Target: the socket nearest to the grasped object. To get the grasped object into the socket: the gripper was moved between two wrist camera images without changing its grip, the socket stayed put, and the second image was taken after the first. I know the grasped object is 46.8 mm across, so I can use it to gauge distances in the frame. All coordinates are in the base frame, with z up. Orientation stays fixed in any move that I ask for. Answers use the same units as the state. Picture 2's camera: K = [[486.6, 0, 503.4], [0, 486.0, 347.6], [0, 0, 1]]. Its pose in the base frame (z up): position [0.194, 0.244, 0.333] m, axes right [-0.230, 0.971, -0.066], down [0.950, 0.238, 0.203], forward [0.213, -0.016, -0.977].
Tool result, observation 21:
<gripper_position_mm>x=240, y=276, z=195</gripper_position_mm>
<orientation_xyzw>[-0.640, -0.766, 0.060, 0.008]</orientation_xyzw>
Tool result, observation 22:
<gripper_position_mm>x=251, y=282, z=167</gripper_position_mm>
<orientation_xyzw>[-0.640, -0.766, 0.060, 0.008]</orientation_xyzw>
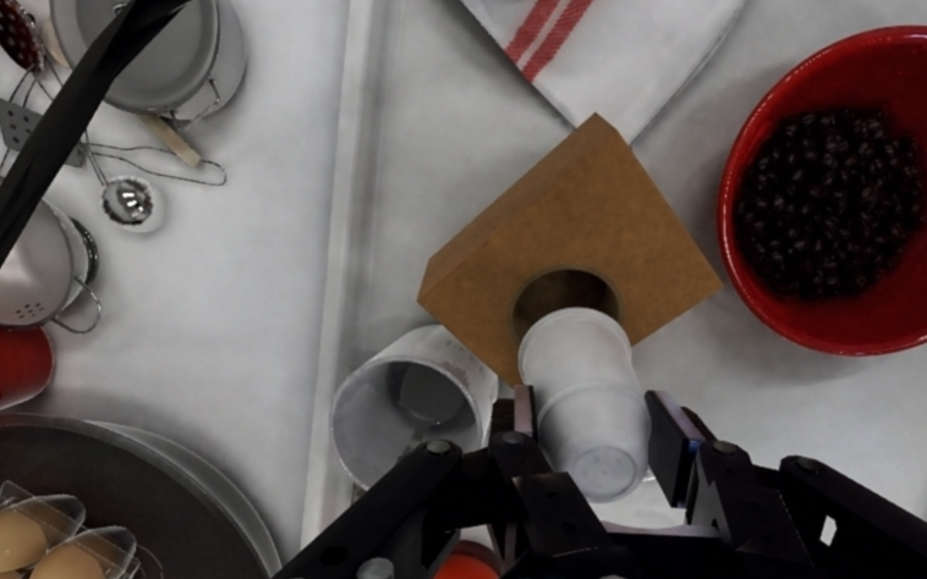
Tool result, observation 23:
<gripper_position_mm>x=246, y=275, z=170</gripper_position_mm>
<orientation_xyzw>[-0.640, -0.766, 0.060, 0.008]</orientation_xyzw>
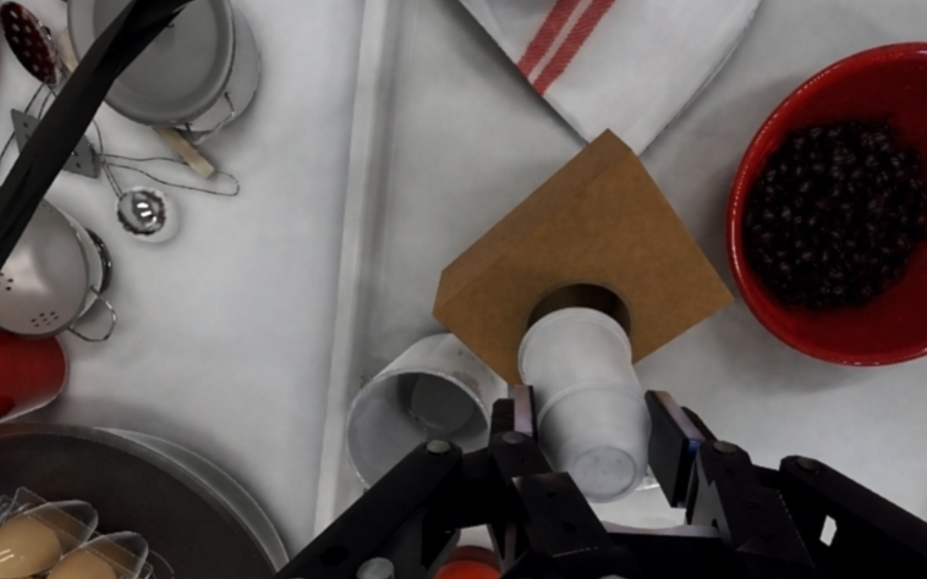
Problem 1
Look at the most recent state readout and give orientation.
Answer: [-0.640, -0.766, 0.060, 0.008]

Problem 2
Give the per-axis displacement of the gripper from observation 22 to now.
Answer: x=-5, y=-7, z=3
